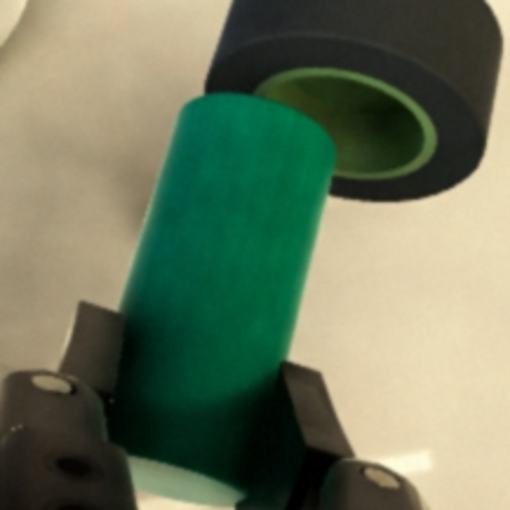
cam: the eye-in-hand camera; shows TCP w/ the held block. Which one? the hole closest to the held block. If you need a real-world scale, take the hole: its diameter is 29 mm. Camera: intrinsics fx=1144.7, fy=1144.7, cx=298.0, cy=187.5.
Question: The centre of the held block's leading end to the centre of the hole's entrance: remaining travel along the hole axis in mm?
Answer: 5.2 mm
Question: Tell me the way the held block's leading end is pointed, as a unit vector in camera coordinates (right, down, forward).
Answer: [0.22, -0.87, 0.44]
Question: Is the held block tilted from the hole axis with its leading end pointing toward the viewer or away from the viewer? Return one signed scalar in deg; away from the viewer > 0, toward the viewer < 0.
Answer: -4
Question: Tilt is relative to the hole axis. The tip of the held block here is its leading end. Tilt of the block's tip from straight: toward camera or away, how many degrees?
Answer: Toward, 4°
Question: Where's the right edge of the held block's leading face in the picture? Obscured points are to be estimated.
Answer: (337, 156)
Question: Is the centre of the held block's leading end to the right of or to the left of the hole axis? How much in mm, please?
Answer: left, 13.7 mm
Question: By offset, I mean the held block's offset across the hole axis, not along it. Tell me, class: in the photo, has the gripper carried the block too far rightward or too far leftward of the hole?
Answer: It has carried it too far leftward.
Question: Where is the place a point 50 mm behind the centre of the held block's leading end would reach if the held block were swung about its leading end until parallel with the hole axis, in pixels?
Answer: (176, 405)
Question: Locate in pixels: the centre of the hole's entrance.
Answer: (342, 127)
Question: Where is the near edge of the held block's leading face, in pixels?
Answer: (266, 95)
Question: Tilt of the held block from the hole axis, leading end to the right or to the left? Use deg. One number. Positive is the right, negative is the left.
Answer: -1
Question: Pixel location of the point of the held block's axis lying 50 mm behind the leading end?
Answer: (180, 412)
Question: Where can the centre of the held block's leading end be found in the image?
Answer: (257, 135)
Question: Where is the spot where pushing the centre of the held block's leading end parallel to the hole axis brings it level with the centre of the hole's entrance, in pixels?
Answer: (265, 111)
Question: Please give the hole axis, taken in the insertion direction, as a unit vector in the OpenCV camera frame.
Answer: [0.23, -0.84, 0.49]
